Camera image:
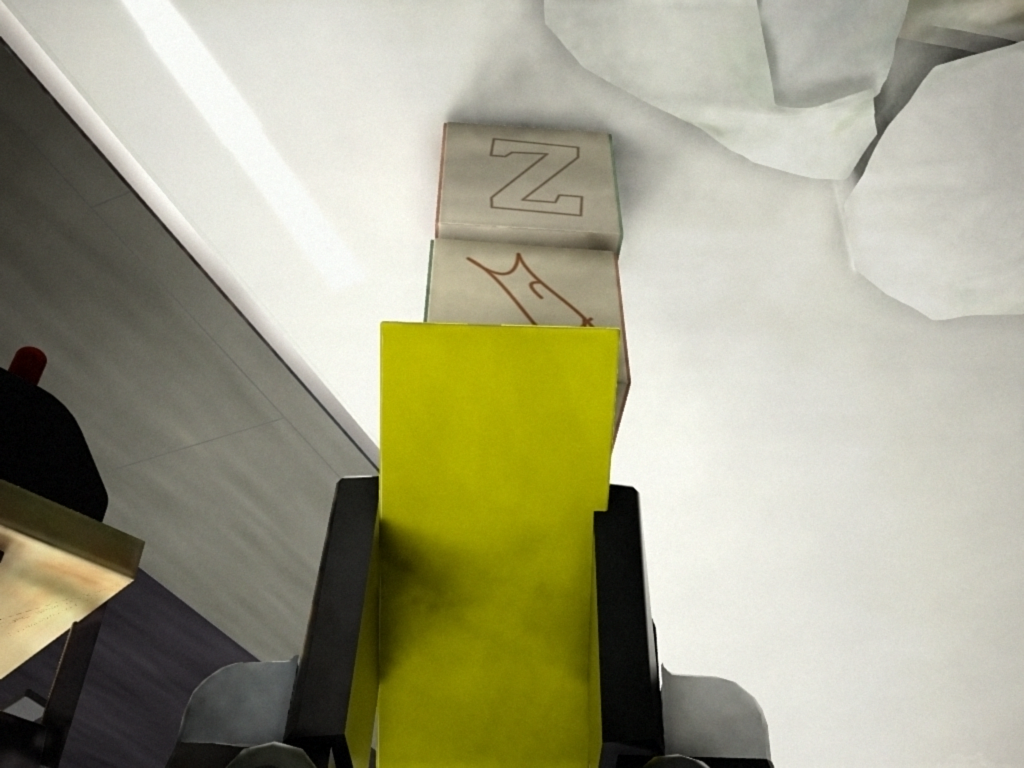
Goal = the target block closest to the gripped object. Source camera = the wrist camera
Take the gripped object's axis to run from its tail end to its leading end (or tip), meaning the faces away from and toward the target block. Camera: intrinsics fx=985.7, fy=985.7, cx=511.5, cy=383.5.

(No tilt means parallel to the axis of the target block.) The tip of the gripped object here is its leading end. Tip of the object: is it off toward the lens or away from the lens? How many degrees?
Away from the lens, 10°
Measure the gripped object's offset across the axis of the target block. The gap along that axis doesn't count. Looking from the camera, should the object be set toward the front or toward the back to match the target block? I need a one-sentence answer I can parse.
It should be set toward the back.
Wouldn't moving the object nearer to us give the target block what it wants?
No
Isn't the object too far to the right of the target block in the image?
No
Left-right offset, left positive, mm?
3 mm
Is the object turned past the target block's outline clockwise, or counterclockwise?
counterclockwise
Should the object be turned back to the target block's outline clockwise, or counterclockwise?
clockwise
